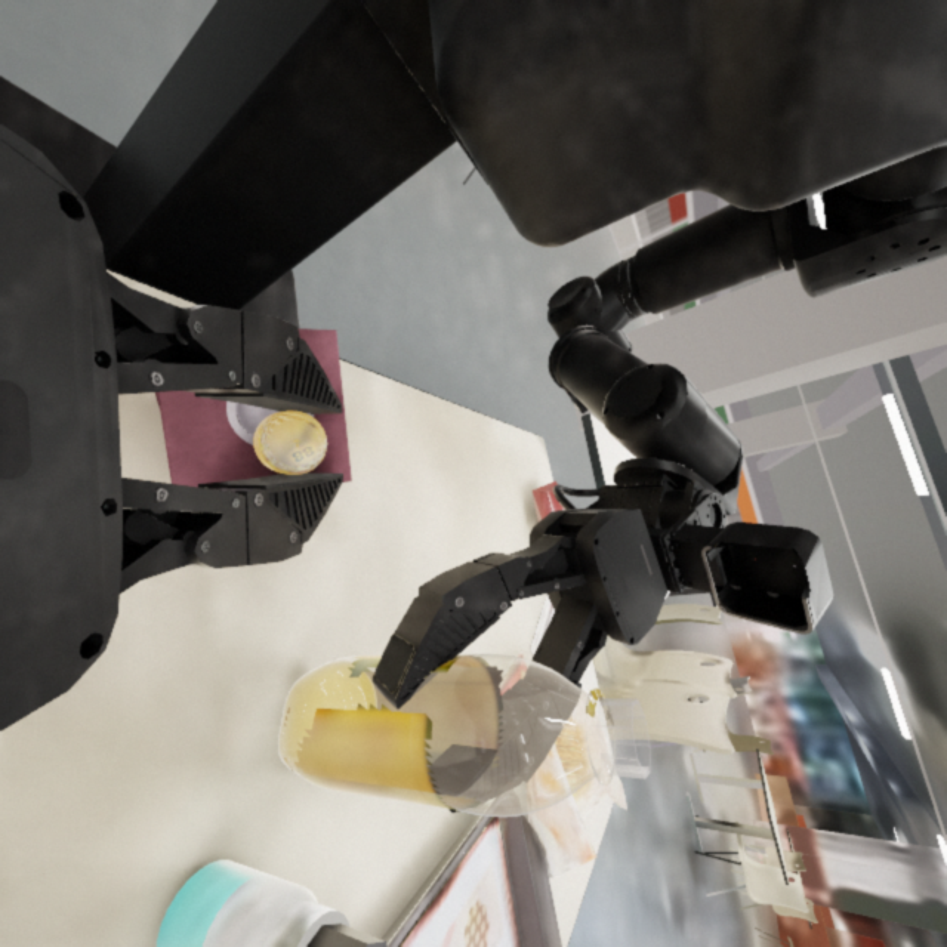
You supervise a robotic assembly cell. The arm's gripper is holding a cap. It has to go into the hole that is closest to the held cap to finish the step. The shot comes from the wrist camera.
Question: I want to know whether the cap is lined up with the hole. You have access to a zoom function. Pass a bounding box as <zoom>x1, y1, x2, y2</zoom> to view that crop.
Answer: <zoom>160, 310, 370, 520</zoom>
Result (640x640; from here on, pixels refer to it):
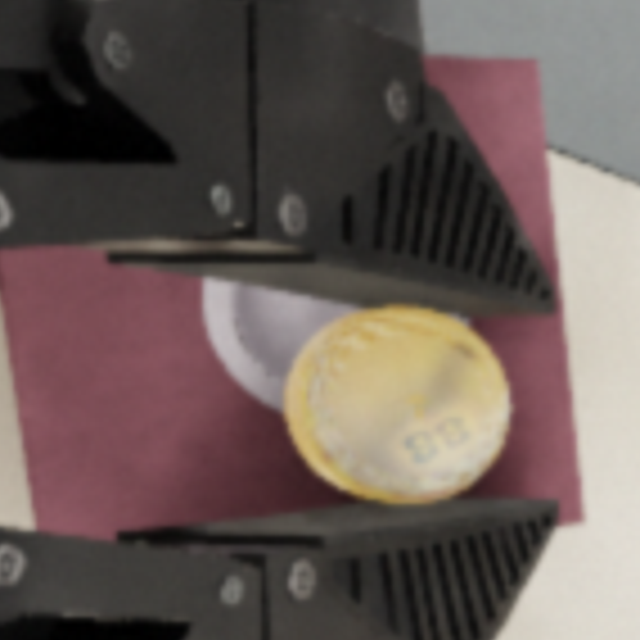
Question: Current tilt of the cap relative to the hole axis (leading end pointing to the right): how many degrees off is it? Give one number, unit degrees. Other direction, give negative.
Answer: -9
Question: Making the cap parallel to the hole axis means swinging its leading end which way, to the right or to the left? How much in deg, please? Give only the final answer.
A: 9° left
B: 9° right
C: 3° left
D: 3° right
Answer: B
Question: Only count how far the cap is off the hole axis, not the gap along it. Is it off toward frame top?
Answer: No
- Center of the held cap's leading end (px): (390, 405)
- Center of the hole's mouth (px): (342, 305)
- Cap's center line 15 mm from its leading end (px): (410, 405)
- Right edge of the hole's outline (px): (446, 308)
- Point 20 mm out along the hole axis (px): (340, 297)
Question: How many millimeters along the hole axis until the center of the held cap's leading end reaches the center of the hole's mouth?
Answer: Can't tell exactly from nearly end-on: about 3 to 28 mm. A look from the side would settle it.
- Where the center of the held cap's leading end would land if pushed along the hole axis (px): (388, 404)
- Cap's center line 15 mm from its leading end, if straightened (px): (392, 405)
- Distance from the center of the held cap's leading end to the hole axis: 17.9 mm
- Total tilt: 9°
